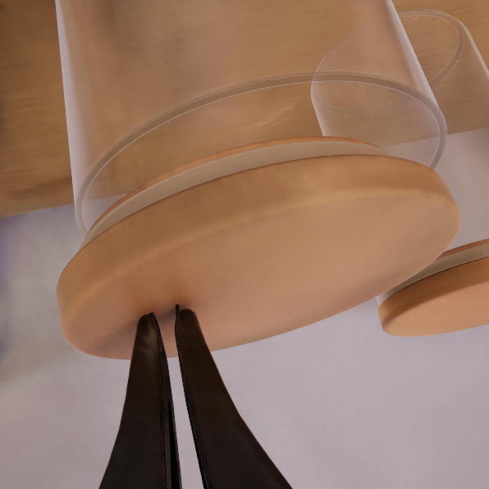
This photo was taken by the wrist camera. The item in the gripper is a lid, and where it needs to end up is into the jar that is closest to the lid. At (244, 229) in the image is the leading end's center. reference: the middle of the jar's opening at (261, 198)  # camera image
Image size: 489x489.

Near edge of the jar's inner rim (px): (241, 93)
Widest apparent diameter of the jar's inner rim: 367 px
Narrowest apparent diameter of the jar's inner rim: 164 px
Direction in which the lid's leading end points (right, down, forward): [-0.23, -0.87, 0.44]
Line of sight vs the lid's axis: 66.7°
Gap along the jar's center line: 5.6 mm
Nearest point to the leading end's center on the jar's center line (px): (266, 217)
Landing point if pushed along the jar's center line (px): (240, 211)
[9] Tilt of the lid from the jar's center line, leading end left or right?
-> Left
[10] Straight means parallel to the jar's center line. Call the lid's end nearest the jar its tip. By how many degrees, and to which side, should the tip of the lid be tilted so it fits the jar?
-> 3.1° to the right
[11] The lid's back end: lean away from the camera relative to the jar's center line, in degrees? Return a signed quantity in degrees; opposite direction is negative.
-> 0.0
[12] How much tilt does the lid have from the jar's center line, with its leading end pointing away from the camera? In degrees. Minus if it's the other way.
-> 0.0
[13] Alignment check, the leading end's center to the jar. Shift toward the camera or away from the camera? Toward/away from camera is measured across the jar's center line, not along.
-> Toward
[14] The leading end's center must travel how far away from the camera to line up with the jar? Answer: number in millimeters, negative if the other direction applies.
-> -4.9
